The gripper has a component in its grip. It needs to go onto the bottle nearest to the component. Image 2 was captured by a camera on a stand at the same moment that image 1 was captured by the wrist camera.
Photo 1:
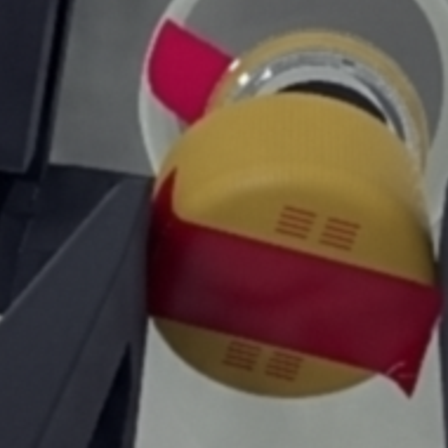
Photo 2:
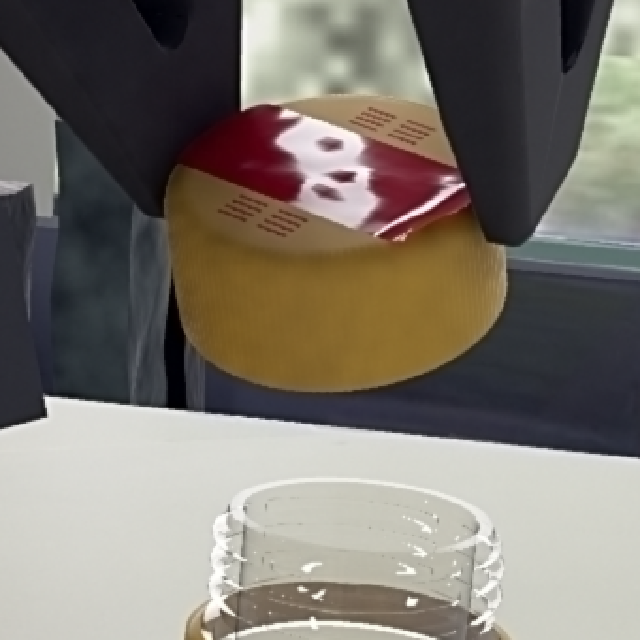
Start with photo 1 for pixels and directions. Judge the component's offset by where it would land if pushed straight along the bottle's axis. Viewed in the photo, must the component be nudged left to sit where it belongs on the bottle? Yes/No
No

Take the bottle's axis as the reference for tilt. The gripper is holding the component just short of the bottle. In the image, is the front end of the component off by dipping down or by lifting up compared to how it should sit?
up

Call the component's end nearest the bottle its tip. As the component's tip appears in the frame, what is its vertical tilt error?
Tip tilted up

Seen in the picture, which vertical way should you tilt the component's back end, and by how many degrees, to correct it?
Up, 26°
